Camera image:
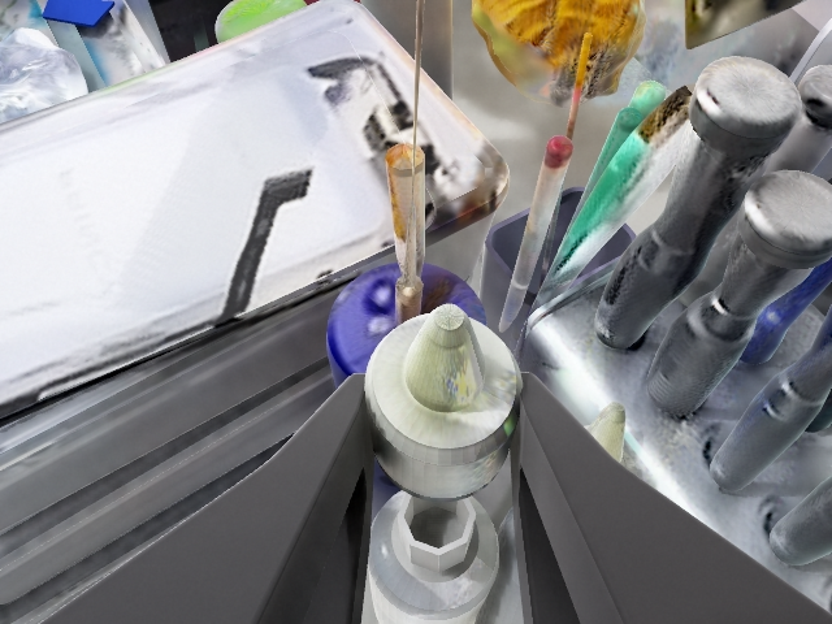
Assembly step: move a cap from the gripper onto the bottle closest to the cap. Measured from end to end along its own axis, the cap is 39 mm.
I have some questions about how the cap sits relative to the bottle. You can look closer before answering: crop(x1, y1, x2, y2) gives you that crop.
crop(210, 114, 720, 624)
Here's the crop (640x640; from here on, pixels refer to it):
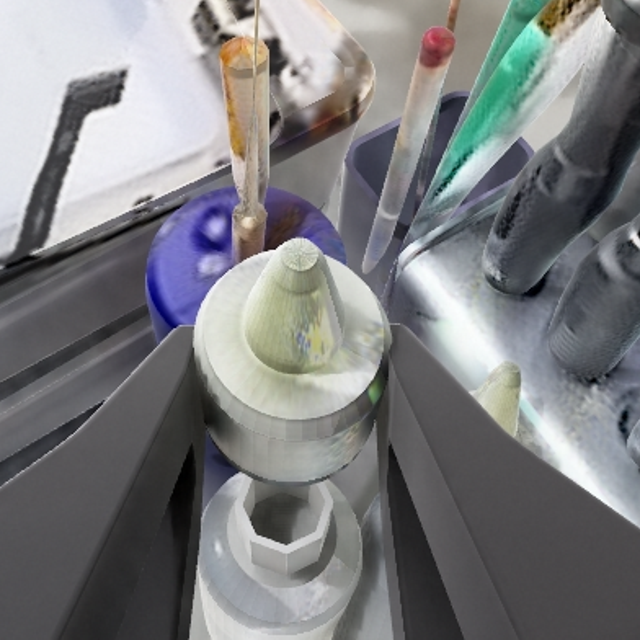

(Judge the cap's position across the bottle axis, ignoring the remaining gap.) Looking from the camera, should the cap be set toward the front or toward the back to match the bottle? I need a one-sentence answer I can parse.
It should be set toward the back.

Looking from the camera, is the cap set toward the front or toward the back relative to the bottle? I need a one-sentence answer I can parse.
It is set toward the front.

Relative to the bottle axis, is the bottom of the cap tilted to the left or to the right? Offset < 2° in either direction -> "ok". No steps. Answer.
ok

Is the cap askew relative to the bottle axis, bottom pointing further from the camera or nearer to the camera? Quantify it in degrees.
1° further

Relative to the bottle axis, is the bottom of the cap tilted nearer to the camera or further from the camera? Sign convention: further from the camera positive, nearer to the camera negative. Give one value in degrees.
1
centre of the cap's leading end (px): [286, 401]
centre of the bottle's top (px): [283, 503]
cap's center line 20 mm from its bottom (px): [288, 335]
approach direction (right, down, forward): [0.01, 0.52, 0.86]
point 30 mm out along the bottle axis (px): [285, 449]
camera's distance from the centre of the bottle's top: 18.1 cm
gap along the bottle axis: 59.1 mm
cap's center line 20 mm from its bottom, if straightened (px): [289, 333]
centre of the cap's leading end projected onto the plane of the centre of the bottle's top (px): [283, 523]
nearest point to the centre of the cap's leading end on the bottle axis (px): [287, 374]
